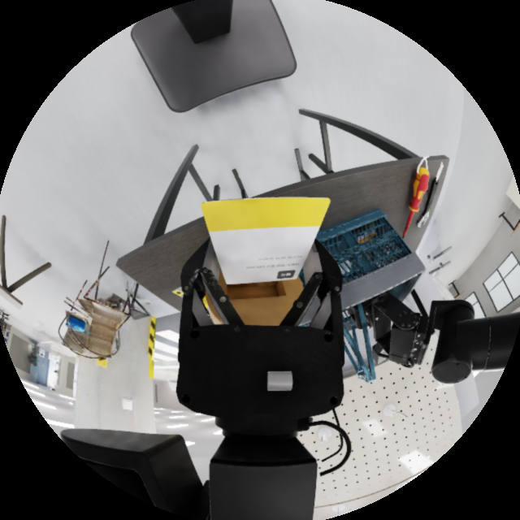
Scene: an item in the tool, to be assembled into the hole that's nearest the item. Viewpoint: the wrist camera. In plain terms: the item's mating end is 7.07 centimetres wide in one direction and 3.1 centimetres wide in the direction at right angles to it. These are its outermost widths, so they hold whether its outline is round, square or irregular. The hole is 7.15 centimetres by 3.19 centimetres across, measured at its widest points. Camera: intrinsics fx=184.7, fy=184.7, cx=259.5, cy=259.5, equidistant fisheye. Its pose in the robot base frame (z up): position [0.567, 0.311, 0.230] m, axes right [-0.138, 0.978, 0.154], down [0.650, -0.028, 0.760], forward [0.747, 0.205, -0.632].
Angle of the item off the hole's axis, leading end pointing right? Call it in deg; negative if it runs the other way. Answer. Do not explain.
4.7
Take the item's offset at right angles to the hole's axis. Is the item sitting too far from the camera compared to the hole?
No
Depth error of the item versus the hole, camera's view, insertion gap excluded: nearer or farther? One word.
nearer
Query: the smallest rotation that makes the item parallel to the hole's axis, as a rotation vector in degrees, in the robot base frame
[0, -9, -8]
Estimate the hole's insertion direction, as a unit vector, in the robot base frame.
[1.00, 0.00, 0.00]
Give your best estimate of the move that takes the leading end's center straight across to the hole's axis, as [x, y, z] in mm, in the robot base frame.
[0.0, 0.8, -4.2]
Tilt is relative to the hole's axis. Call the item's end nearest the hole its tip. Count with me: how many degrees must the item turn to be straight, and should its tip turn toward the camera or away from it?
11.6 degrees, toward the camera.
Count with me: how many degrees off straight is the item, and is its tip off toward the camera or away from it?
11.6 degrees, away from the camera.
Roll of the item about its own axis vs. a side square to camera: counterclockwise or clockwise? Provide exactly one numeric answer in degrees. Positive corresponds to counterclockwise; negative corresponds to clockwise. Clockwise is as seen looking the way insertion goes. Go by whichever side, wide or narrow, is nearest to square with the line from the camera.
7.5
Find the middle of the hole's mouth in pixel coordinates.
(255, 286)
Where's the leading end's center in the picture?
(260, 268)
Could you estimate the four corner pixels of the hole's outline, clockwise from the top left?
(225, 277), (280, 274), (286, 295), (227, 299)
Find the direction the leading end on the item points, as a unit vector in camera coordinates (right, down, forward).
[-0.02, 0.51, 0.86]
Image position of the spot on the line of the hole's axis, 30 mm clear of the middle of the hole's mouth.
(259, 272)
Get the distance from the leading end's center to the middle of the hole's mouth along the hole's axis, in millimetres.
41.5 mm
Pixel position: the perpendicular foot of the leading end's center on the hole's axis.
(260, 265)
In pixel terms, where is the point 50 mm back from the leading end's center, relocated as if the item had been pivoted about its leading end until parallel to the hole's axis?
(268, 231)
